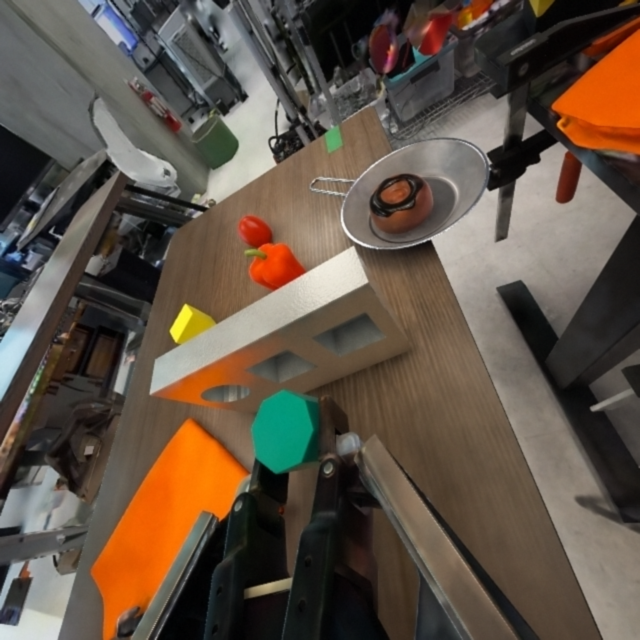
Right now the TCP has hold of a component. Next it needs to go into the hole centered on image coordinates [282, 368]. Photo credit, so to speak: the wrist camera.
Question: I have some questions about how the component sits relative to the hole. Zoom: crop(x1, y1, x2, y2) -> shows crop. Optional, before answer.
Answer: crop(160, 280, 420, 540)
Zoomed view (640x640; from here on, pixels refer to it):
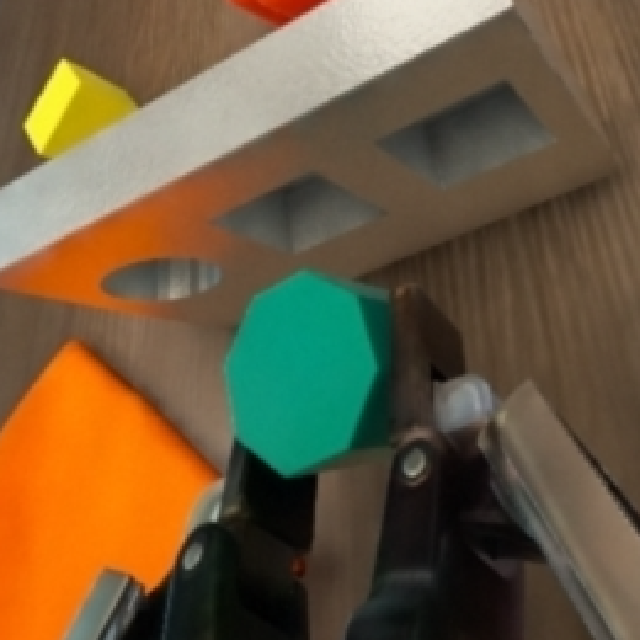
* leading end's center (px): (330, 294)
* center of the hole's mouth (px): (302, 217)
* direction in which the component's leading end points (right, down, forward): [-0.29, -0.78, 0.55]
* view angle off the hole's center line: 65.3°
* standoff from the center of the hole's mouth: 30.8 mm
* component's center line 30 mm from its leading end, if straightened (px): (350, 428)
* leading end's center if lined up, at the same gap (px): (315, 321)
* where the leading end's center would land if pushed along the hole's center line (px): (313, 183)
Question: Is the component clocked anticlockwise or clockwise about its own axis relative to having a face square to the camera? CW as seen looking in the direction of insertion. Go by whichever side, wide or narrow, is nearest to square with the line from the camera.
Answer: anticlockwise
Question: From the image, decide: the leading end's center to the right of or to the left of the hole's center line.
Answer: right
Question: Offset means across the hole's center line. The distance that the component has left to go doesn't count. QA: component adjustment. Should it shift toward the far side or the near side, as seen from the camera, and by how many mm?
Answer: Far side, 20.2 mm
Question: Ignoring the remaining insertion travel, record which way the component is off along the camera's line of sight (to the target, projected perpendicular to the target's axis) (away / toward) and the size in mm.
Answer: Toward, 20.2 mm
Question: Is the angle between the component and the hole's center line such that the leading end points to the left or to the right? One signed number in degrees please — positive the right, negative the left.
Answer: -5.6
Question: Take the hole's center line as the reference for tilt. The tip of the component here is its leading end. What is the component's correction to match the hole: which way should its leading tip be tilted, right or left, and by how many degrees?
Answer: Right, 5.6 degrees
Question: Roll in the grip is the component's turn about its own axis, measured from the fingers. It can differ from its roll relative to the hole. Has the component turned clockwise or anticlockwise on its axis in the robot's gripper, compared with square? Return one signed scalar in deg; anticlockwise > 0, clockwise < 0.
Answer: 1.5
